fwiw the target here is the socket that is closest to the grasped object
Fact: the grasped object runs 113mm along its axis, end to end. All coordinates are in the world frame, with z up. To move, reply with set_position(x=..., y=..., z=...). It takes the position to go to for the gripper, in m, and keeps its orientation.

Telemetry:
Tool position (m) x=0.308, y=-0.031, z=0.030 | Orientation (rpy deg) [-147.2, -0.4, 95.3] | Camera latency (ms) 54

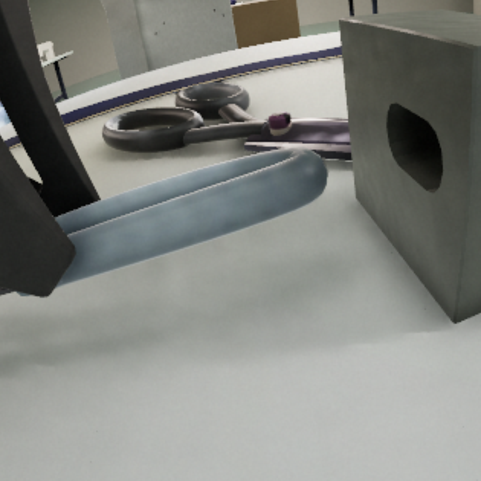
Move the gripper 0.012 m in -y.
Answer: set_position(x=0.308, y=-0.043, z=0.030)
